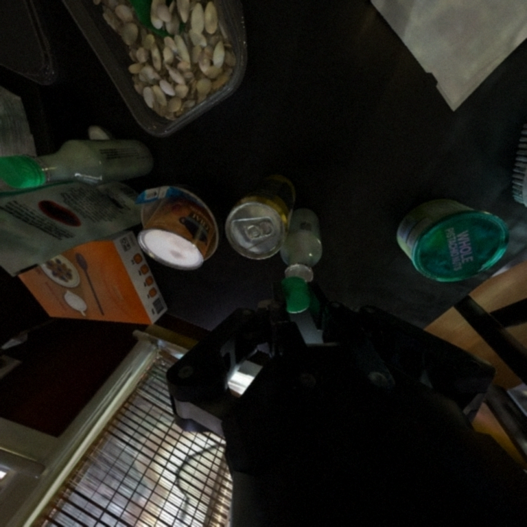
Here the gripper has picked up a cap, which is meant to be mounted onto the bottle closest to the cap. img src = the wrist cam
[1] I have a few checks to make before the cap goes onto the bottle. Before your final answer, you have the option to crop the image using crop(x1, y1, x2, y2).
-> crop(250, 230, 350, 330)
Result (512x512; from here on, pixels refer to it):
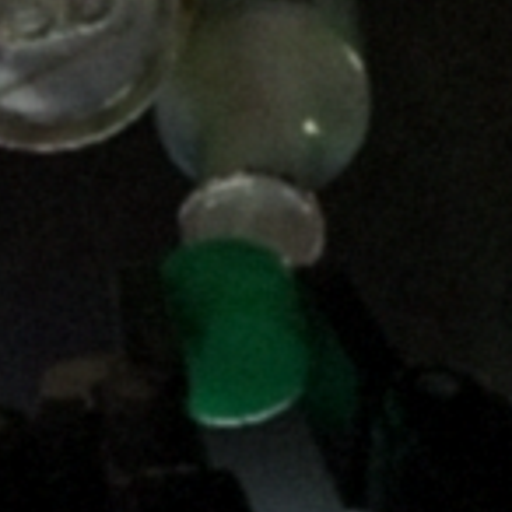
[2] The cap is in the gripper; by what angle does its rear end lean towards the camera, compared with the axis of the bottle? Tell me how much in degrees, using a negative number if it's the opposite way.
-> -2.2
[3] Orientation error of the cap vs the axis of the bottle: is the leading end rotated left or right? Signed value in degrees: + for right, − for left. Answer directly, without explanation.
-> -12.1
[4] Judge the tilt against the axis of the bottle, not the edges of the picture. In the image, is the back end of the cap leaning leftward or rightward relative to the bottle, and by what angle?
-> Rightward, 12.1°
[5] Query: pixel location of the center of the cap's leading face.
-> (218, 294)
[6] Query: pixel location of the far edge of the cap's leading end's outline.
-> (213, 349)
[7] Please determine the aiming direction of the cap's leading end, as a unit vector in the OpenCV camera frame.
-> [-0.02, -0.55, 0.83]
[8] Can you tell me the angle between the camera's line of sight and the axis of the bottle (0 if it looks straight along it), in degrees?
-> 37.0°
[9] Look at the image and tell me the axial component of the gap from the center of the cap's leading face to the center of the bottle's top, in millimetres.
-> 4 mm
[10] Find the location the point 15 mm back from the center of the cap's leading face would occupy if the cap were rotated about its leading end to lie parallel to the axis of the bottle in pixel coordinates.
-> (212, 352)
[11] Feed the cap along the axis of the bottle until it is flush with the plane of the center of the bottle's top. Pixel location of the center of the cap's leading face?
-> (220, 279)
